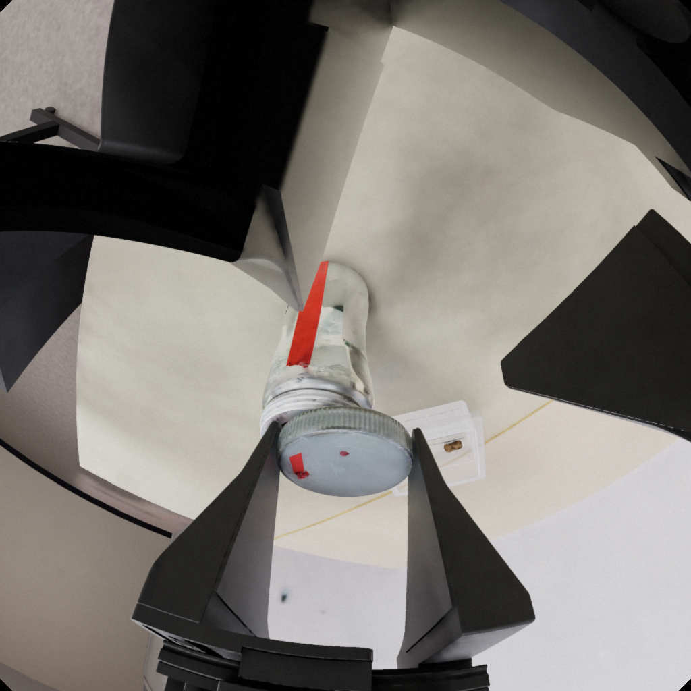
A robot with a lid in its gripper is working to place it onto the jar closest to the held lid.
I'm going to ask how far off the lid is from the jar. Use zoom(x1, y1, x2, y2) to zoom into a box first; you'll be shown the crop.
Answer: zoom(200, 320, 500, 620)
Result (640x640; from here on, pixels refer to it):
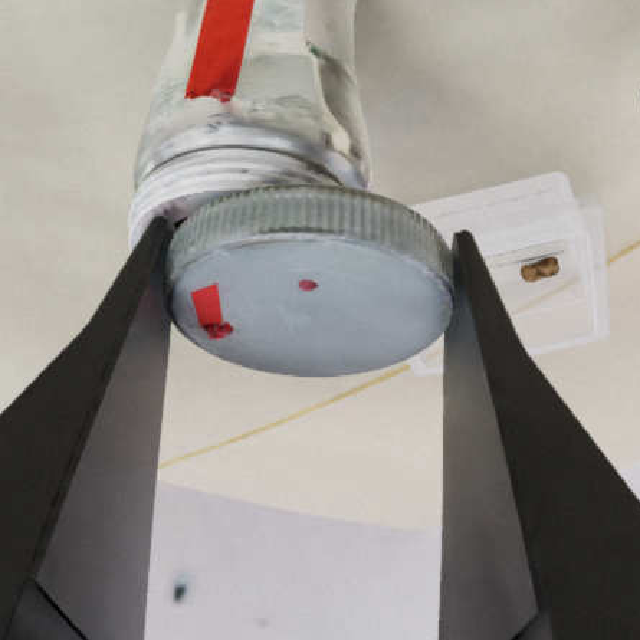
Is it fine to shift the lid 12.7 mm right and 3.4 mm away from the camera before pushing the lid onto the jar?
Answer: Not yet. That move goes the wrong way. Shift the lid 12.7 mm left and 3.4 mm away from the camera. Then push it straight on.
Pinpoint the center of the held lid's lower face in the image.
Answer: (309, 271)
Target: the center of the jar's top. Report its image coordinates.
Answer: (243, 260)
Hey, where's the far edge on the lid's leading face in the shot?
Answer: (300, 336)
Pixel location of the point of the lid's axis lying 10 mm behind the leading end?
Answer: (308, 317)
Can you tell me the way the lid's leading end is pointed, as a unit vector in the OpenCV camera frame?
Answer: [0.03, -0.63, 0.77]
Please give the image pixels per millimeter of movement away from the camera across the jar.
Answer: 2.8
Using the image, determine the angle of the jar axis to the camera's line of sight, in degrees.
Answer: 57.7 degrees
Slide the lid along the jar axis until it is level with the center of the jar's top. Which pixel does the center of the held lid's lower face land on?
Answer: (310, 256)
